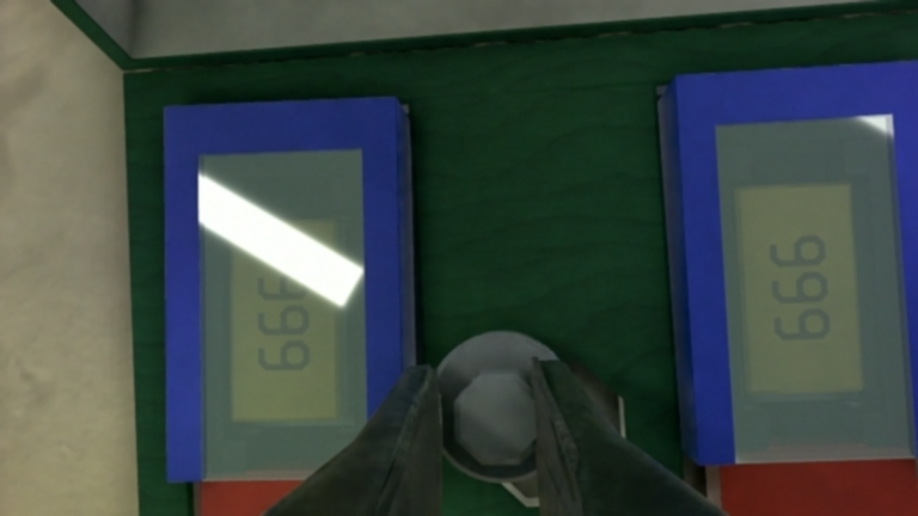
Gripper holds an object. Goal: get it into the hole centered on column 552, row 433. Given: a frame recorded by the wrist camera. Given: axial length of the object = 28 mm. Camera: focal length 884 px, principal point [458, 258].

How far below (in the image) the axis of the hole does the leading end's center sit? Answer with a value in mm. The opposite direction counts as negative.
-8.0
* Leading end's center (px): [502, 400]
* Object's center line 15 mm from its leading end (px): [500, 409]
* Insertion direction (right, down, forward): [0.07, 0.05, 1.00]
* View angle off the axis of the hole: 8.4°
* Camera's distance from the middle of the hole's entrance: 18.2 cm

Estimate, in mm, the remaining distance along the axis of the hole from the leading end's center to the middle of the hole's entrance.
Hard to tell when looking along the axis: roughly 0 to 19 mm. A look from the side would help.
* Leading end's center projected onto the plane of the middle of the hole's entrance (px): [503, 392]
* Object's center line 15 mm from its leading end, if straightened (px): [500, 409]
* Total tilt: 0.2°
